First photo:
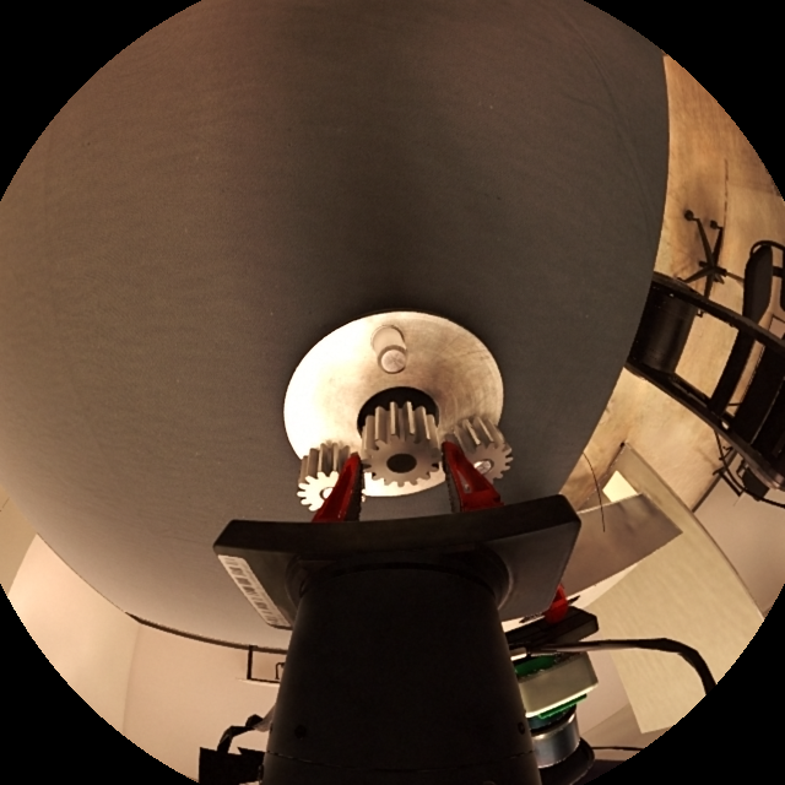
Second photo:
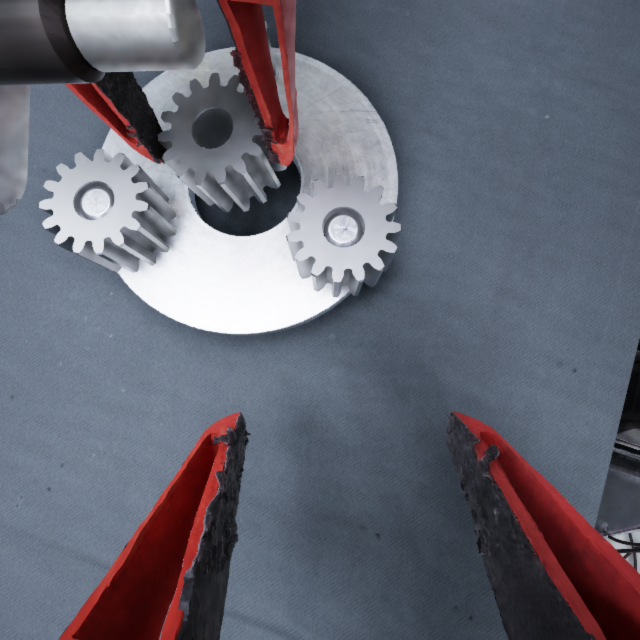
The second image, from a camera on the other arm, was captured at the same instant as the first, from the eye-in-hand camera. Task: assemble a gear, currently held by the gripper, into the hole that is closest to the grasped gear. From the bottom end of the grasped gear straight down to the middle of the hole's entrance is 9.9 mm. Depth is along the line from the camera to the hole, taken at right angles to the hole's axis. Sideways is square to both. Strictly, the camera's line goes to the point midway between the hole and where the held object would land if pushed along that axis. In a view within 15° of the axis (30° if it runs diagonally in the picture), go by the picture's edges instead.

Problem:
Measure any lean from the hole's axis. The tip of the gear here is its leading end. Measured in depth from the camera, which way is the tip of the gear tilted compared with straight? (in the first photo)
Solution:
Toward the camera
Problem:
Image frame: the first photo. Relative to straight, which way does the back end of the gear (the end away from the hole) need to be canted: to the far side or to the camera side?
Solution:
Camera side
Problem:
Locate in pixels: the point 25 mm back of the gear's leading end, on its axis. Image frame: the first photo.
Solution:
(401, 462)
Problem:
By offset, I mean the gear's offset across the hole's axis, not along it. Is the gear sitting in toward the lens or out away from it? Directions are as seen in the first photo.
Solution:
in
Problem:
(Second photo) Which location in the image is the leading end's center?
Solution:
(238, 164)
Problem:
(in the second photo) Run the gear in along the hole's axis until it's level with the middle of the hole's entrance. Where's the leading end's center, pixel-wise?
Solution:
(243, 176)
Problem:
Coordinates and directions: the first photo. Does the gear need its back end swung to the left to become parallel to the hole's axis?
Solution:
No
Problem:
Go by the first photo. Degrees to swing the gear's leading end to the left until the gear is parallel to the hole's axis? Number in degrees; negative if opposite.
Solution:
7
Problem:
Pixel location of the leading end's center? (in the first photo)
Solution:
(399, 430)
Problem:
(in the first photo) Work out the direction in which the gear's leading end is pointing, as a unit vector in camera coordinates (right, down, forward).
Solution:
[-0.02, -0.58, 0.82]
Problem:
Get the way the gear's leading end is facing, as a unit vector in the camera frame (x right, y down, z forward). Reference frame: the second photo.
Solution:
[0.14, 0.09, 0.99]
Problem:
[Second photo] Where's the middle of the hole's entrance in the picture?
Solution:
(244, 181)
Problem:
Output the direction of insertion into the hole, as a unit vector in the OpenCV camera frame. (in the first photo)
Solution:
[-0.13, -0.51, 0.85]
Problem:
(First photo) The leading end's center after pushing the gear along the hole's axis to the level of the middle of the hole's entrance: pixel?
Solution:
(397, 420)
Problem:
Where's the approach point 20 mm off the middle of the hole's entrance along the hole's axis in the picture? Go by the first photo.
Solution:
(404, 444)
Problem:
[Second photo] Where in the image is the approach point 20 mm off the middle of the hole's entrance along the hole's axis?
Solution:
(233, 155)
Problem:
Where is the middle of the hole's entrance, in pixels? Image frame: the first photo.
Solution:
(398, 422)
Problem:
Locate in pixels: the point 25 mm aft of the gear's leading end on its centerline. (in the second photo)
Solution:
(213, 128)
